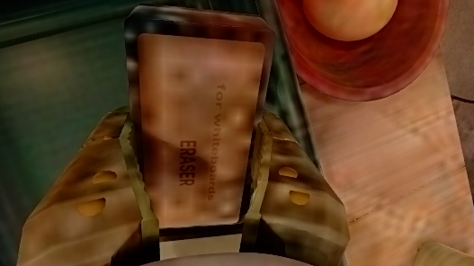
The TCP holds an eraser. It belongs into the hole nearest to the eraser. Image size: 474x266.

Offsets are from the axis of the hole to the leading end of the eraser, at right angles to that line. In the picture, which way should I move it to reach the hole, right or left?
right

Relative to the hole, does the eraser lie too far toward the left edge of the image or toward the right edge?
It lies too far toward the left edge.

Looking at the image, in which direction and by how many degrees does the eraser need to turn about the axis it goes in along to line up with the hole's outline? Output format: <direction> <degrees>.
counterclockwise 3

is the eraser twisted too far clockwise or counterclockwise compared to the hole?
clockwise

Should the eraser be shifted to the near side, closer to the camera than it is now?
No

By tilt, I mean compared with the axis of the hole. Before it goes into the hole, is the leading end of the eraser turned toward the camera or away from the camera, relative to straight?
away

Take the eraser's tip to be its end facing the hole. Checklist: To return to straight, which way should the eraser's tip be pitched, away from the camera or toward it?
The tip should be pitched 9° toward the camera.
